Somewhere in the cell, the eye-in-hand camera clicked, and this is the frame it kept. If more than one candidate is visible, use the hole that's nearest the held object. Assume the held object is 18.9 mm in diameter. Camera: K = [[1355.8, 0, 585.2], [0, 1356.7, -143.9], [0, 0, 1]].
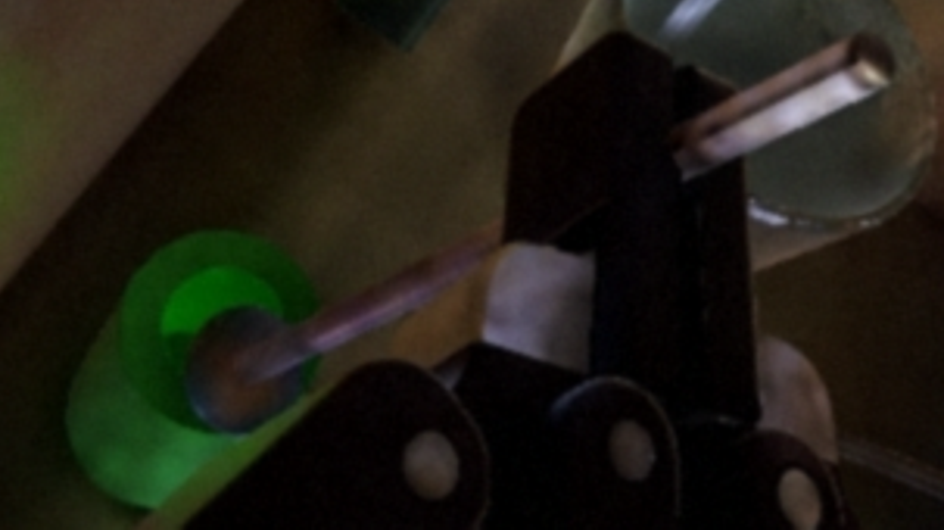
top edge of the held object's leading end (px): x=255, y=308
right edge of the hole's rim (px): x=285, y=339
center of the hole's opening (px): x=225, y=328
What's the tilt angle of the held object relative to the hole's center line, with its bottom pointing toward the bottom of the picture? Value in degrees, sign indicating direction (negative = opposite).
-6
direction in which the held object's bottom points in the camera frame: [-0.58, 0.46, 0.68]
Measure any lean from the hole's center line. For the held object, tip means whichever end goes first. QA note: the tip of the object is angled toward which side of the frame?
Left
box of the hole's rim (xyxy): [161, 267, 286, 392]
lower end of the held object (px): x=242, y=370
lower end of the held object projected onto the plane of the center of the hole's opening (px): x=234, y=379
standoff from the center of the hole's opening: 4.4 mm
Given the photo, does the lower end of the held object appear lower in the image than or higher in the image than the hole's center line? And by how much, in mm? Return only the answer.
lower, 7.7 mm
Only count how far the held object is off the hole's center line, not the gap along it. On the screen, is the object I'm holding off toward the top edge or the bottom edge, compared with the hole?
bottom
